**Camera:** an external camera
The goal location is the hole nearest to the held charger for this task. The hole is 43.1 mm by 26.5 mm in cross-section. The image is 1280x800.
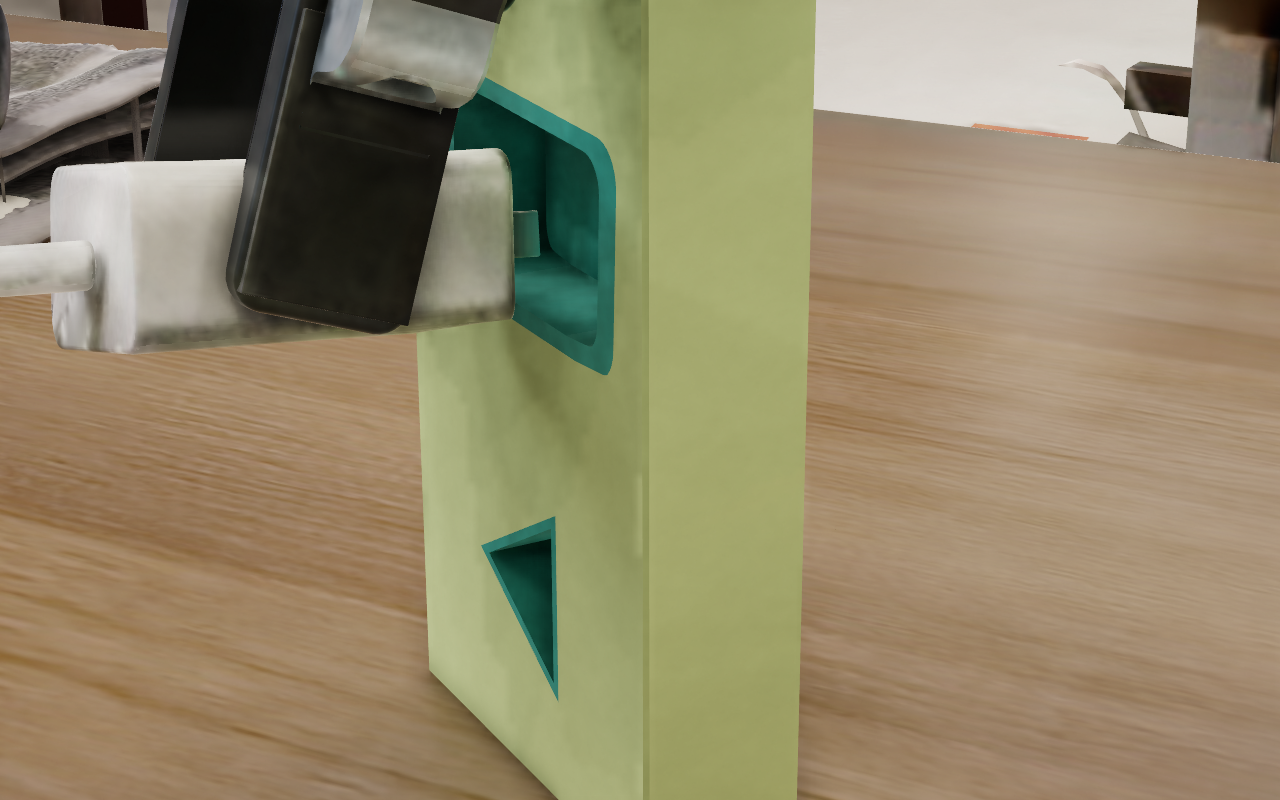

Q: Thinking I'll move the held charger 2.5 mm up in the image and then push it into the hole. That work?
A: Not yet. Swing the held charger's back end 5 deg down in the image, pivoting on its leading end. Twist it 16 deg clockwise, as seen from its back end. Then make that move, and guide it straight in.
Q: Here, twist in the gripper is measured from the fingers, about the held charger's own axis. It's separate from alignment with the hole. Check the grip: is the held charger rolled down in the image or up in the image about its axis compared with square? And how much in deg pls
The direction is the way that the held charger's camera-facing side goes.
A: 8 deg up
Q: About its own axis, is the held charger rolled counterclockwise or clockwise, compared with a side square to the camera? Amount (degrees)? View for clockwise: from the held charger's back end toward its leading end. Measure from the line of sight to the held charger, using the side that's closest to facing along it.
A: 0 deg
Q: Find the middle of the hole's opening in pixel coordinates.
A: (522, 214)
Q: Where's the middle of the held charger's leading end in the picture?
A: (518, 234)
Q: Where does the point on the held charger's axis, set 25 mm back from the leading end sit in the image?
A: (336, 243)
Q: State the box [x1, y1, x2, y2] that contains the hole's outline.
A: [451, 79, 599, 357]
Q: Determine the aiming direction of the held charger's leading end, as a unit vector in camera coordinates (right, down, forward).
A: [0.89, -0.08, 0.44]
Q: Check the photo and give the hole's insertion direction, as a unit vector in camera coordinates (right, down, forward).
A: [0.88, -0.17, 0.45]
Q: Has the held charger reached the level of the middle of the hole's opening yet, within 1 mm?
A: yes
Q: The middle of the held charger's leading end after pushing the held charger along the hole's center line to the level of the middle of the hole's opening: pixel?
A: (524, 233)
